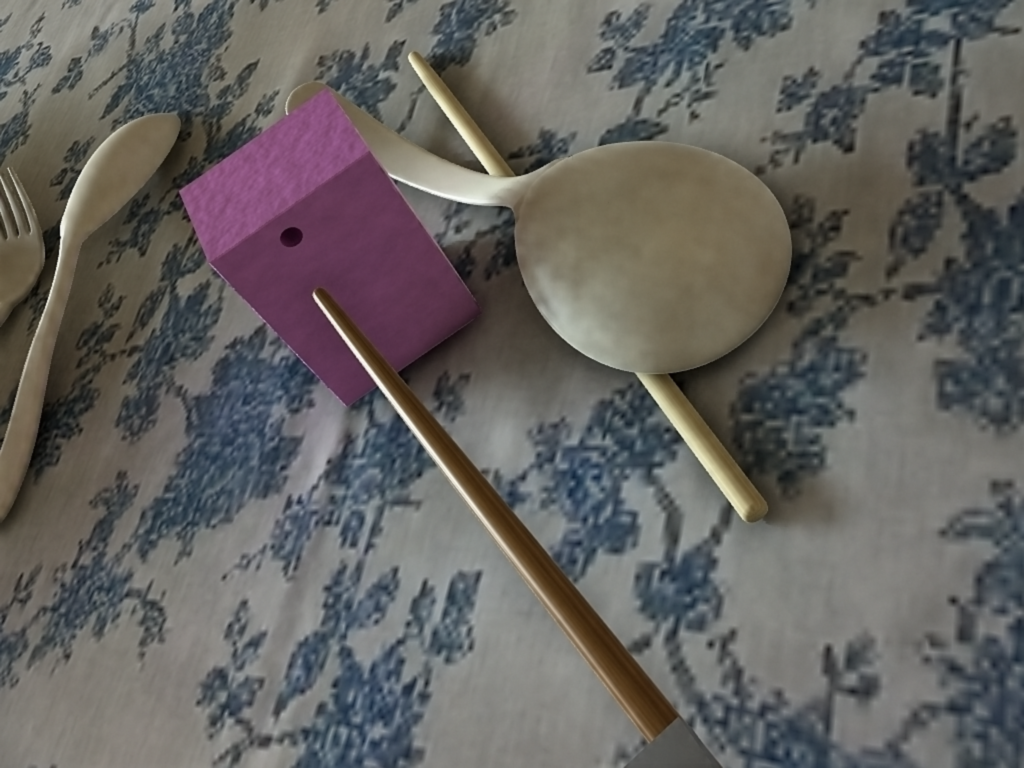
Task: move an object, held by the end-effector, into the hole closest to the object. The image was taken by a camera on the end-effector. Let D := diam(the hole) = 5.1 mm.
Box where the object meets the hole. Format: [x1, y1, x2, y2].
[210, 170, 430, 390]
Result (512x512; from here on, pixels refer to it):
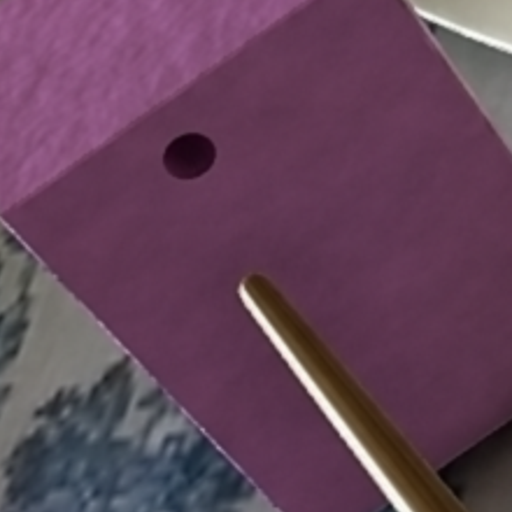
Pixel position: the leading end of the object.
[250, 283]
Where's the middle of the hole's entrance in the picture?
[189, 156]
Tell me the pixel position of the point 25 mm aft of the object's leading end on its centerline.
[386, 454]
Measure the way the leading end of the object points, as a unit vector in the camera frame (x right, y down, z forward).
[-0.54, -0.61, 0.58]
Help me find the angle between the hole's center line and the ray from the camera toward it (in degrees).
36 degrees
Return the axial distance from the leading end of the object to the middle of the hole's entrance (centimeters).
2.48 cm
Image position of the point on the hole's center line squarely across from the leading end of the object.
[266, 305]
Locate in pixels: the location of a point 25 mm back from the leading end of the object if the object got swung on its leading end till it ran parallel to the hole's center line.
[340, 456]
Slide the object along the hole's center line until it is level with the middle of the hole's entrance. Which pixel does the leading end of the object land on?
[174, 134]
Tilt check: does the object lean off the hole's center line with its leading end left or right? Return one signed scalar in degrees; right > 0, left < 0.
-8
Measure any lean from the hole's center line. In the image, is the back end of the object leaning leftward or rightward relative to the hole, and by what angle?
Rightward, 8°
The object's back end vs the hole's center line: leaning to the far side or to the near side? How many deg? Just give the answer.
far side, 6 degrees
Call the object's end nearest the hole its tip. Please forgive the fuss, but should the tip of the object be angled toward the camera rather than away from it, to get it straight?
No
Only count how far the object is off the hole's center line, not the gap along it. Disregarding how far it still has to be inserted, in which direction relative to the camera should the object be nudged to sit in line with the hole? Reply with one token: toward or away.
away
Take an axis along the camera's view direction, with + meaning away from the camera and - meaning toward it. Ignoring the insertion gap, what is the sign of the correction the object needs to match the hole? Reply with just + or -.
+
